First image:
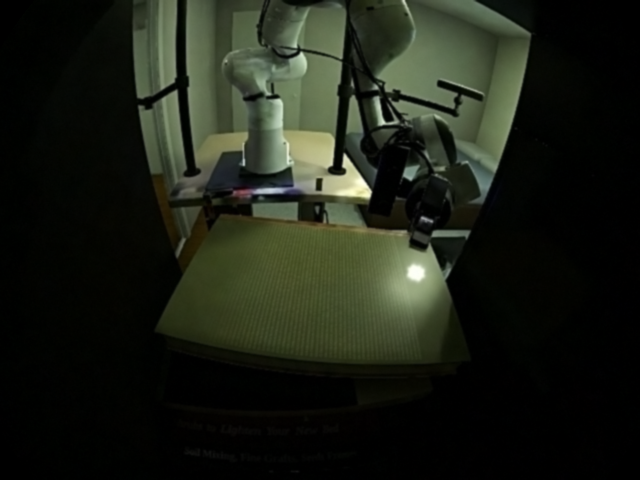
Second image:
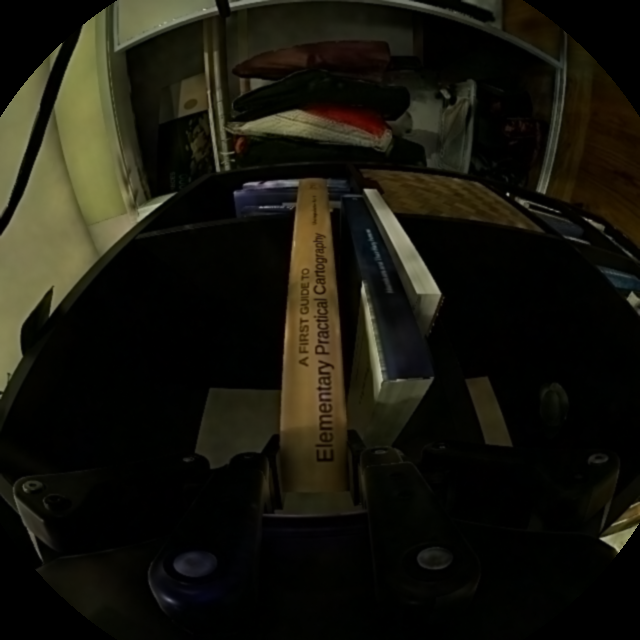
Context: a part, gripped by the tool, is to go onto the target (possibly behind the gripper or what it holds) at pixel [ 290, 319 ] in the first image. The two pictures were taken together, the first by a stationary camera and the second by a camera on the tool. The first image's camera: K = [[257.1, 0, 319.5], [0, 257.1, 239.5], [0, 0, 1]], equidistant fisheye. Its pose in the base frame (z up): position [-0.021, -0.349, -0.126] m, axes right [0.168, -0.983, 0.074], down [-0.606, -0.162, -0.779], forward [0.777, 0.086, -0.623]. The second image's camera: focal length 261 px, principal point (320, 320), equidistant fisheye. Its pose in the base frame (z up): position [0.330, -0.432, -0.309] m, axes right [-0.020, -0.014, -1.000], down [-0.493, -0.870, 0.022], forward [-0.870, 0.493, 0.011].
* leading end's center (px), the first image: (317, 294)
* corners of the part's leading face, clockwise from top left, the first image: (223, 231), (419, 250), (455, 374), (166, 348)
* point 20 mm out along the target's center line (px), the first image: (290, 306)
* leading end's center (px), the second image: (332, 334)
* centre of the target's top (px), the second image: (347, 324)
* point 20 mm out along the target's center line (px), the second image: (326, 325)
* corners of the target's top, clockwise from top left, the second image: (340, 194), (381, 381), (349, 471), (338, 309)
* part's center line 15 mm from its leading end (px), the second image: (314, 334)
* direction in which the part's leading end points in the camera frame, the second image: [1.00, -0.02, 0.00]
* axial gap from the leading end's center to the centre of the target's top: 0.0161 m
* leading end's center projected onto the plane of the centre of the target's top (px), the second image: (351, 333)
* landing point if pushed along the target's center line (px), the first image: (316, 304)
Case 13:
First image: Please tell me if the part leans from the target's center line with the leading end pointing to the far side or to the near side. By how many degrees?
0°
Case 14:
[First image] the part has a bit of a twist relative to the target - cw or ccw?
cw
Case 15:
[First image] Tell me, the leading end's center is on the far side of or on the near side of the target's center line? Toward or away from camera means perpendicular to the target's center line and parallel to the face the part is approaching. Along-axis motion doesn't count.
far side
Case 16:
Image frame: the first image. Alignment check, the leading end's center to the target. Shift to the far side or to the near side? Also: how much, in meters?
0.0191 m to the near side
